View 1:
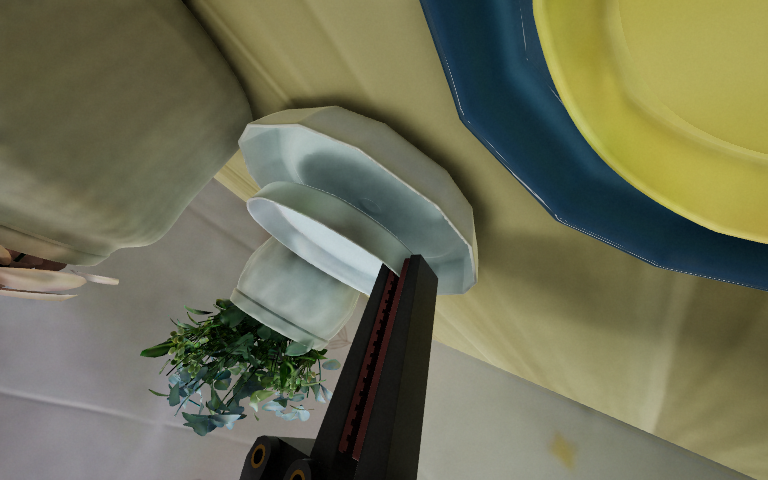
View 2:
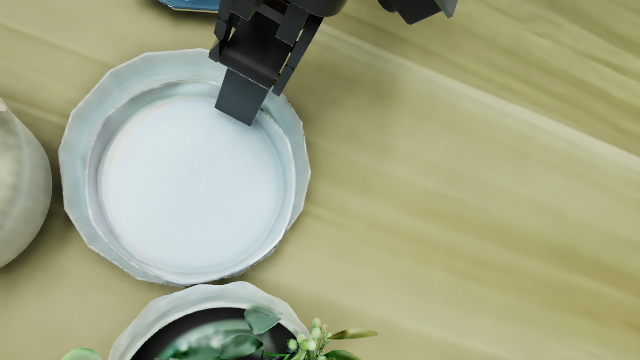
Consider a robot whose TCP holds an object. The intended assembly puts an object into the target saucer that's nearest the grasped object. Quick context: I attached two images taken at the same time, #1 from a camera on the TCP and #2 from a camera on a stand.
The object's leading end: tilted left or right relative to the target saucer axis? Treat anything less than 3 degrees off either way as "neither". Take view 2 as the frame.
neither
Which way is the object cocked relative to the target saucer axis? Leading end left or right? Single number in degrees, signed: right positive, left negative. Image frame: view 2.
-1
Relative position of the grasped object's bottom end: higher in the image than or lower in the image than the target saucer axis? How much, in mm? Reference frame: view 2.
lower, 11.8 mm
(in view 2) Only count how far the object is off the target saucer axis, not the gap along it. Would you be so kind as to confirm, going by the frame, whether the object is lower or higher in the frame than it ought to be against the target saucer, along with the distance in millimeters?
Lower, 11.8 mm
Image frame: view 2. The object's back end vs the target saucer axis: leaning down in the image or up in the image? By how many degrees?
0 degrees
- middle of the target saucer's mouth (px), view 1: (353, 232)
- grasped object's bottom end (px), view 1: (347, 239)
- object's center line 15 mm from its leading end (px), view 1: (334, 260)
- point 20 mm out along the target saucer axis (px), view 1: (333, 261)
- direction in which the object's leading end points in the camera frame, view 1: [0.46, -0.81, 0.35]
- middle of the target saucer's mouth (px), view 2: (191, 162)
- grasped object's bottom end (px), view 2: (194, 182)
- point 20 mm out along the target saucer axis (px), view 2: (191, 155)
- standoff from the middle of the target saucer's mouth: 1.6 mm
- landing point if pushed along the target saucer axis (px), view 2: (194, 183)
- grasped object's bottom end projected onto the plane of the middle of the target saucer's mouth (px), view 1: (349, 237)
